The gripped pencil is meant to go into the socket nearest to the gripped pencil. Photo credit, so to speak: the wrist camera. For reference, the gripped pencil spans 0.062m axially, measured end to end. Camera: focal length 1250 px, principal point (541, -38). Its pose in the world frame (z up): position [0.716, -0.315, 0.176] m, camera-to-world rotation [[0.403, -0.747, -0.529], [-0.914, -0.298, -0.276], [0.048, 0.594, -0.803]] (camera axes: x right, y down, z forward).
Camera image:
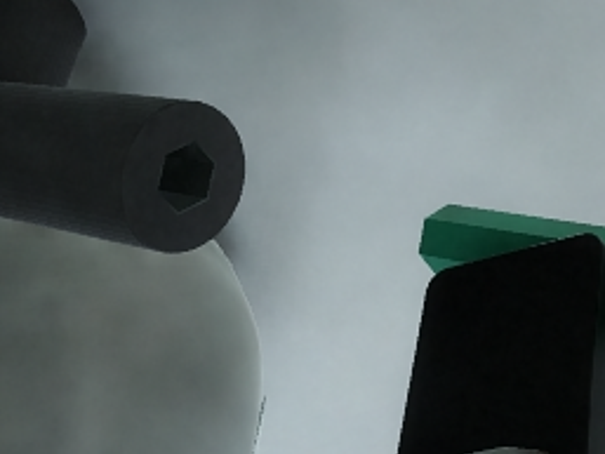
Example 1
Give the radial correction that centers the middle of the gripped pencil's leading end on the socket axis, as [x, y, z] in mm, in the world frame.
[5.8, 9.2, 3.0]

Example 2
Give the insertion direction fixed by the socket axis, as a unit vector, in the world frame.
[-0.64, 0.57, -0.52]

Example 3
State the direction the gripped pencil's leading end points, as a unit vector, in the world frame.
[-0.64, 0.56, -0.52]

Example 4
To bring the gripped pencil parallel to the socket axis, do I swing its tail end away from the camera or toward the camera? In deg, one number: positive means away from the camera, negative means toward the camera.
0.2

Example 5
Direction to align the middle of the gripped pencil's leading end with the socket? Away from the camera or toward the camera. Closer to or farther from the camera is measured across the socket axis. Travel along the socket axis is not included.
toward

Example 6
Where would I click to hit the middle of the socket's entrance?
(186, 176)

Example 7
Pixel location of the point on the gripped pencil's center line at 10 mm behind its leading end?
(504, 249)

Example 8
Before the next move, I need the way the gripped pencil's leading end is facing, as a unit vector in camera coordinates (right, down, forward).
[-0.80, 0.01, 0.60]

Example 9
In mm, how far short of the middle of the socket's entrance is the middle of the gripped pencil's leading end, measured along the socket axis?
34.8 mm

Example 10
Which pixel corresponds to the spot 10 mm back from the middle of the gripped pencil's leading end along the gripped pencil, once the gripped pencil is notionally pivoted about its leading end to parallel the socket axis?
(504, 249)
